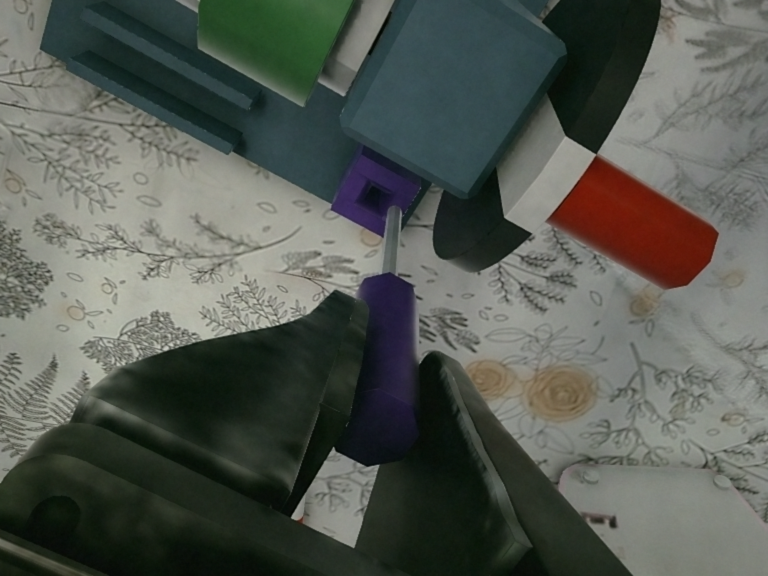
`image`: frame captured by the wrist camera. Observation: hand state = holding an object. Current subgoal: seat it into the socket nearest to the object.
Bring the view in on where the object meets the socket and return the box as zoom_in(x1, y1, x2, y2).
zoom_in(340, 150, 460, 270)
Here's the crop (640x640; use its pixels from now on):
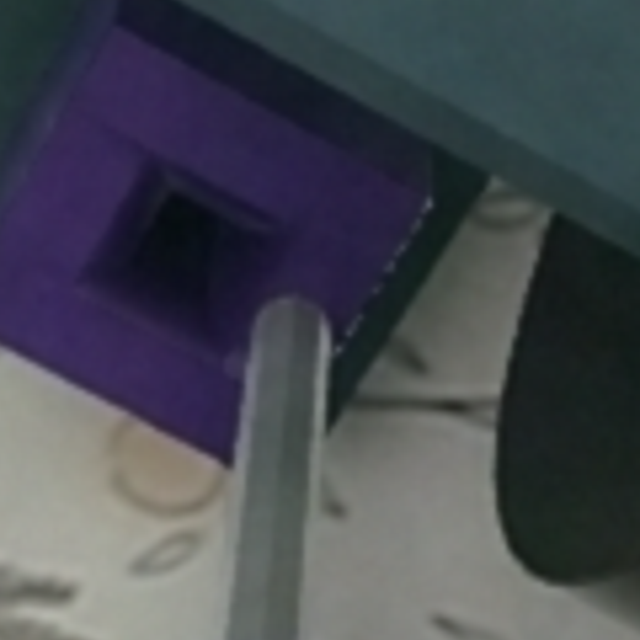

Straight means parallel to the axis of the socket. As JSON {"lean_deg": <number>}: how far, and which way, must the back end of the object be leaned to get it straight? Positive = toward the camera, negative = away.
{"lean_deg": -7.3}

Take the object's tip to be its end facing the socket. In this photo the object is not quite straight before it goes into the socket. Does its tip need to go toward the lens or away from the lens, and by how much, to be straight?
Toward the lens, 7.3°

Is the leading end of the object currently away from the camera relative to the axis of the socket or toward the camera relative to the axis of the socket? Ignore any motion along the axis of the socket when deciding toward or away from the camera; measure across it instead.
away

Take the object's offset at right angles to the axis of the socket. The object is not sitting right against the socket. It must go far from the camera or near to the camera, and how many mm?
Near to the camera, by 1.5 mm.
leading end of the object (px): [292, 323]
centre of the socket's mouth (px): [186, 261]
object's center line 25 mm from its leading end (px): [281, 431]
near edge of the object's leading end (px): [296, 291]
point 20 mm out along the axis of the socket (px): [166, 375]
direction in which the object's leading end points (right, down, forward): [0.04, -0.39, 0.92]
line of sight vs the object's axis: 16.1°
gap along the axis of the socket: 5.0 mm
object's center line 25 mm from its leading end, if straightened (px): [276, 476]
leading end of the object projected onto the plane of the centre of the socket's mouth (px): [294, 296]
